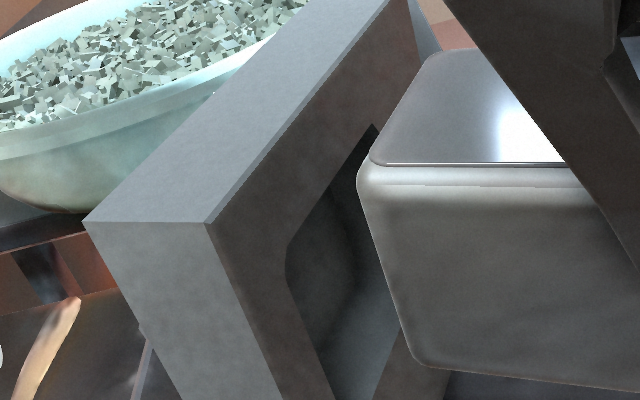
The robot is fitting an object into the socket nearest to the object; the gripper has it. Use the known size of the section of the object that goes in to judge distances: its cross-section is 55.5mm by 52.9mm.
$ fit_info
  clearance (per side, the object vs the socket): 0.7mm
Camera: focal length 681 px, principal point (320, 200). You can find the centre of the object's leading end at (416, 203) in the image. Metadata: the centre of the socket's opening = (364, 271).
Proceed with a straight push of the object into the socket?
Not yet. Move the object 15.6 mm toward the bottom of the picture and 3.8 mm away from the viewer. Then guide it straight in.

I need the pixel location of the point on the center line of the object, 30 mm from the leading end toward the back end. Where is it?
(560, 201)

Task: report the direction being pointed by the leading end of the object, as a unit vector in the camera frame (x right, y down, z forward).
[-0.89, 0.01, 0.46]

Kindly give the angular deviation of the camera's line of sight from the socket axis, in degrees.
66°

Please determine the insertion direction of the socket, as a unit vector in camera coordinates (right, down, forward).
[-0.89, 0.01, 0.46]

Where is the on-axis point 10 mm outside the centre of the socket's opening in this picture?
(405, 273)

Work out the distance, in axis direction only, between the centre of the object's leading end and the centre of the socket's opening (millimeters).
13.9 mm

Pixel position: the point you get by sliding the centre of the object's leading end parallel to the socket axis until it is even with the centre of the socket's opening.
(358, 203)

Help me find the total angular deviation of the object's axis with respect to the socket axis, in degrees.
0°
